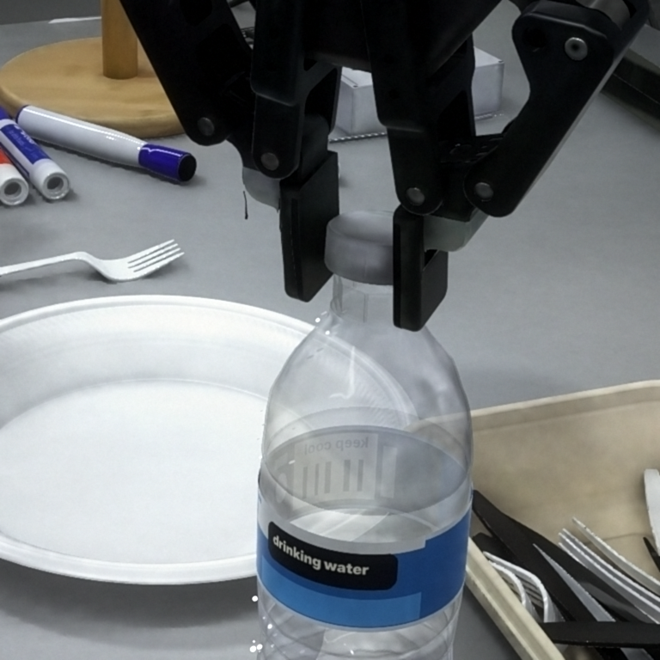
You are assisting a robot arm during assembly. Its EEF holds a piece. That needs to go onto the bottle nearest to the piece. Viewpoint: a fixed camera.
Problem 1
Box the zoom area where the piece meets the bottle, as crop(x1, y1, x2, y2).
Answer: crop(280, 170, 450, 340)
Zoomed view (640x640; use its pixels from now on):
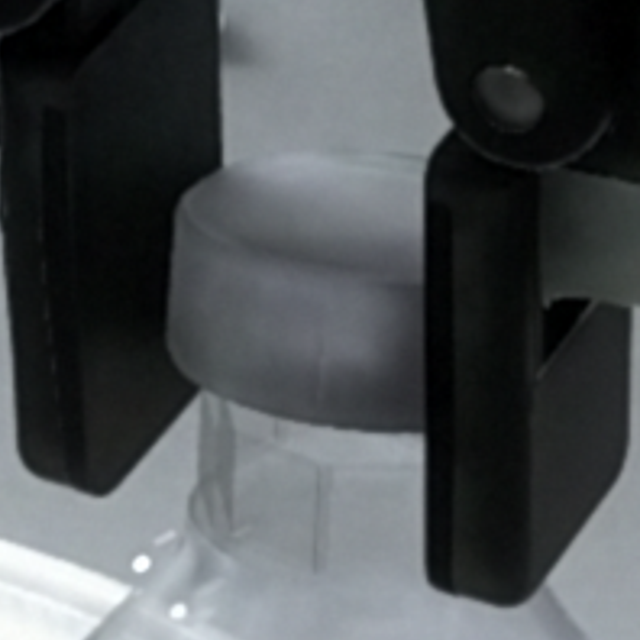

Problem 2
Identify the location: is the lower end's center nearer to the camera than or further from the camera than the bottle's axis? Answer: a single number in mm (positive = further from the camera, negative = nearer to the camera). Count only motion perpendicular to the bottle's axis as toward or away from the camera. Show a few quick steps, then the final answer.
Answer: Lower end at (368, 367), bottle at (365, 402)
Gap along the axis ≈ 3.0 mm
Pushed straight on, it lands at (366, 404)
Its miss has a component of 1.9 px nearer to the camera
Scale that way ≈ 6.04 px/mm
Offset = 1.9 / 6.04 = 0.3 mm
=> -0.3

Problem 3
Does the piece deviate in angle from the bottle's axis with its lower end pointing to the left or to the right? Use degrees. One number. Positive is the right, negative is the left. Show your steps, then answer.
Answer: Lower end at (368, 367)
10 mm back along its center line: (380, 237)
If it were straight, that would be at (375, 241)
The difference has a component of 4.8 px to the right
At about 13.92 px/mm, that's 4.8 / 13.92 = 0.3 mm
Its back end leans asin(0.3 / 10) = 2° that way, so its lower end points to the left
=> -2

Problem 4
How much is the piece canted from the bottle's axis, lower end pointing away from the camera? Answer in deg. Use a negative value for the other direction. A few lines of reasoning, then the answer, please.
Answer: Lower end at (368, 367)
10 mm back along its center line: (380, 237)
If it were straight, that would be at (375, 241)
The difference has a component of 5.9 px further from the camera
At about 5.8 px/mm, that's 5.9 / 5.8 = 1.0 mm
Its back end leans asin(1.0 / 10) = 6° that way, so its lower end points nearer to the camera
=> -6

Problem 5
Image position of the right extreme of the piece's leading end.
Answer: (571, 385)

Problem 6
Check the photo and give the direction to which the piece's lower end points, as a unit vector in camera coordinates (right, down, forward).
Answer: [-0.08, 0.92, 0.38]

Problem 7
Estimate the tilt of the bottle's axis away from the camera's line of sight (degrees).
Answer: 64°
